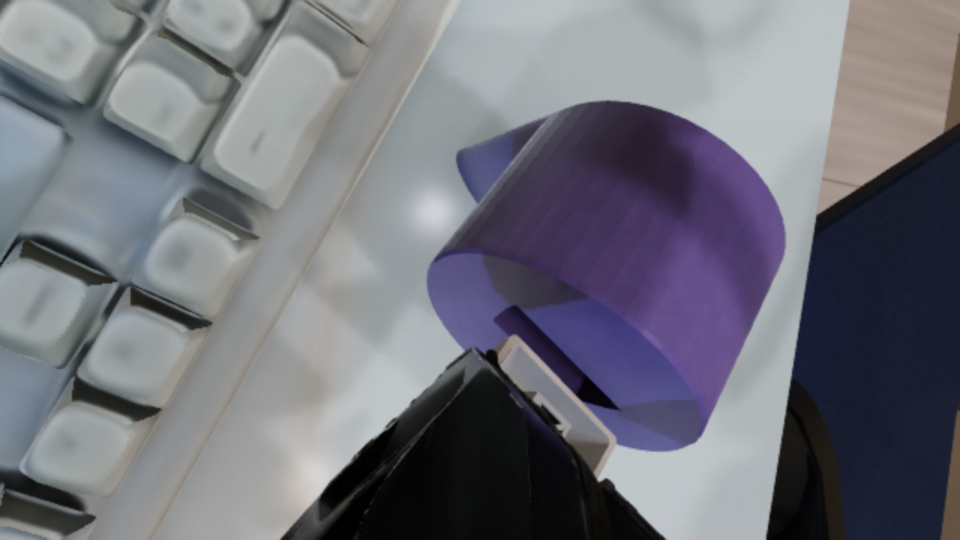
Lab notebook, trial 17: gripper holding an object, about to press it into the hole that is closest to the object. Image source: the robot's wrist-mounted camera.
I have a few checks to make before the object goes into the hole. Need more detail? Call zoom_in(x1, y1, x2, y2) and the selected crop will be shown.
zoom_in(430, 210, 740, 520)
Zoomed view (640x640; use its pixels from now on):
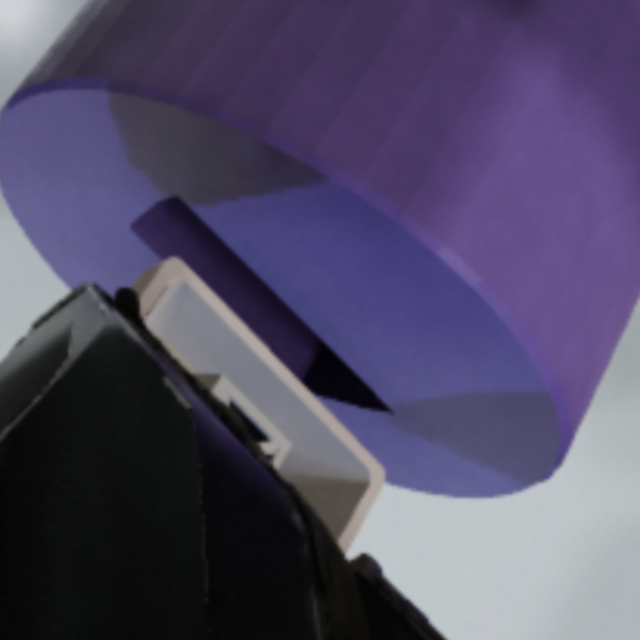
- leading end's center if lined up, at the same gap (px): x=217, y=361
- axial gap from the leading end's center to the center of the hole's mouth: 4.8 mm
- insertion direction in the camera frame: [0.54, -0.72, 0.43]
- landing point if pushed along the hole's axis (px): x=279, y=313
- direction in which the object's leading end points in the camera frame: [0.53, -0.70, 0.48]
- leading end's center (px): x=246, y=366
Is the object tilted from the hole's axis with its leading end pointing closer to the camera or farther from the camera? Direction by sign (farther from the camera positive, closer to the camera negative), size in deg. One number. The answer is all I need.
2.7
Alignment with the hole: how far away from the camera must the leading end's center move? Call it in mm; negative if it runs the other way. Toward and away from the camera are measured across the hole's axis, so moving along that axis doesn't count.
2.2
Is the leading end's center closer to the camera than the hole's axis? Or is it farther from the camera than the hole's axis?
closer
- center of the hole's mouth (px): x=250, y=309
